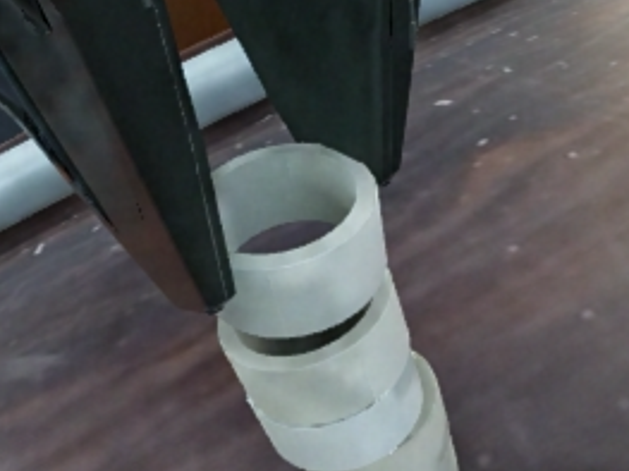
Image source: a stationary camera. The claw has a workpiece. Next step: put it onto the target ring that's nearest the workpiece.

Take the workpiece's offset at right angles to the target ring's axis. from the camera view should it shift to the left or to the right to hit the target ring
to the left

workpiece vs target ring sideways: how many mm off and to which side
0.6 mm, right

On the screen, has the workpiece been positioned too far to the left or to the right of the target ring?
It has been positioned too far to the right.

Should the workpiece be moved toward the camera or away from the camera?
toward the camera

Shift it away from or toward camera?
Toward

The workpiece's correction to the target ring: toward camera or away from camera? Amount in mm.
Toward camera, 2.1 mm.

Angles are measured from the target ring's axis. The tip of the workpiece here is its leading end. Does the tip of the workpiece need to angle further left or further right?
Further right

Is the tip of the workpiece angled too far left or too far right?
Too far left

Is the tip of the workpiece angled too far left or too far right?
Too far left

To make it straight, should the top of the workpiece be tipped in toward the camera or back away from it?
It should be tipped 7 degrees back away from the camera.
